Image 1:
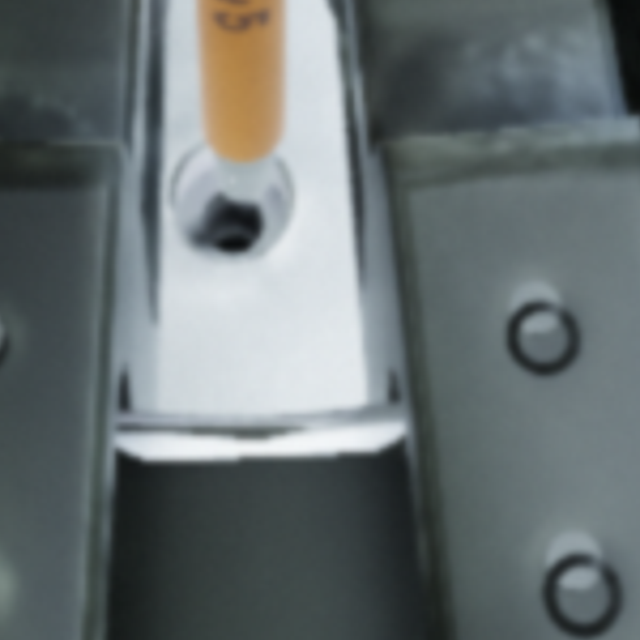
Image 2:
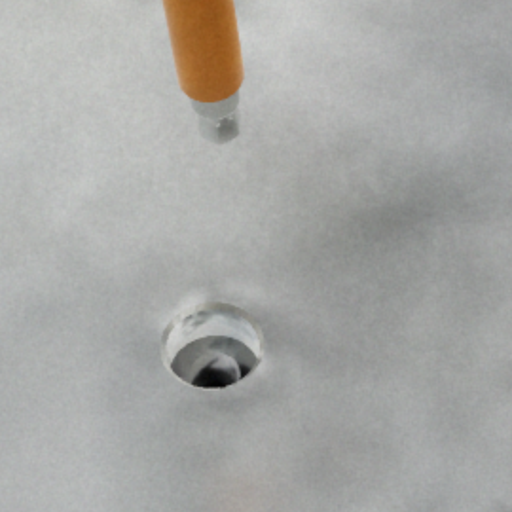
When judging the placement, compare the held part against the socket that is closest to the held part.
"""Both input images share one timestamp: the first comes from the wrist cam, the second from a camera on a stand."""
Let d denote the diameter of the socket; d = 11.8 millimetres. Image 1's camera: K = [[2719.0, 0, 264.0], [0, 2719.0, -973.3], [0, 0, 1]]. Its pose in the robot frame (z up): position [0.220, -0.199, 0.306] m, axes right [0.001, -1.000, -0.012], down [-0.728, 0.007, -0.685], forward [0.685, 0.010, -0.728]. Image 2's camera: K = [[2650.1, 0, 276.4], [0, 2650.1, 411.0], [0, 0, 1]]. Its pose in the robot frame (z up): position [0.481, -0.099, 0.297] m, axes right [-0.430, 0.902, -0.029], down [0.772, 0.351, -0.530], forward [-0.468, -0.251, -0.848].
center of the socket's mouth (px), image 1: x=231, y=198
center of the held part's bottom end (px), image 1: x=244, y=181
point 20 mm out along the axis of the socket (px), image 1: x=226, y=121
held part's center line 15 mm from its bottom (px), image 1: x=242, y=101
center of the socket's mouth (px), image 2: x=212, y=345
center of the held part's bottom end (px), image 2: x=220, y=130
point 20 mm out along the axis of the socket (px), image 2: x=203, y=252
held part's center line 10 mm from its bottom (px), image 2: x=212, y=82
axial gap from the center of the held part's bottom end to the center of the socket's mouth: 31 mm
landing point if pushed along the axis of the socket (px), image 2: x=232, y=281
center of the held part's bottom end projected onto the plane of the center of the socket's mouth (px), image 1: x=249, y=297
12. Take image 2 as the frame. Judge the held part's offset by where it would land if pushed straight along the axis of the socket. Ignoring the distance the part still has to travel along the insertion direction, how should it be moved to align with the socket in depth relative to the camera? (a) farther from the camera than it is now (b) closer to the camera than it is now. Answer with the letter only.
b
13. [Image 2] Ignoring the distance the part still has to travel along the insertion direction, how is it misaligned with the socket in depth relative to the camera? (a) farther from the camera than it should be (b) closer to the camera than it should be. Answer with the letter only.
a
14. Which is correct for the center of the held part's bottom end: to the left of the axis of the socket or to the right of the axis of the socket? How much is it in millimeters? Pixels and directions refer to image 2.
right, 3 mm
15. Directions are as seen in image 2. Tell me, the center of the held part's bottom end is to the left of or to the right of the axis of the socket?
right
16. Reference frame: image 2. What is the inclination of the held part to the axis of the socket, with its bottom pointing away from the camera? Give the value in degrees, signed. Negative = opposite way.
4
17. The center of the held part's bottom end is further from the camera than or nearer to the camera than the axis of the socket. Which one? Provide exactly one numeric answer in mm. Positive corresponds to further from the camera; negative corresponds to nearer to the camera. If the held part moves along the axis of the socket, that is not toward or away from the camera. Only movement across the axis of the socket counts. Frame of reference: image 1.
-10
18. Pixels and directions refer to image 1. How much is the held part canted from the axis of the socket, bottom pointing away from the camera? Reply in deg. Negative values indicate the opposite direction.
-5
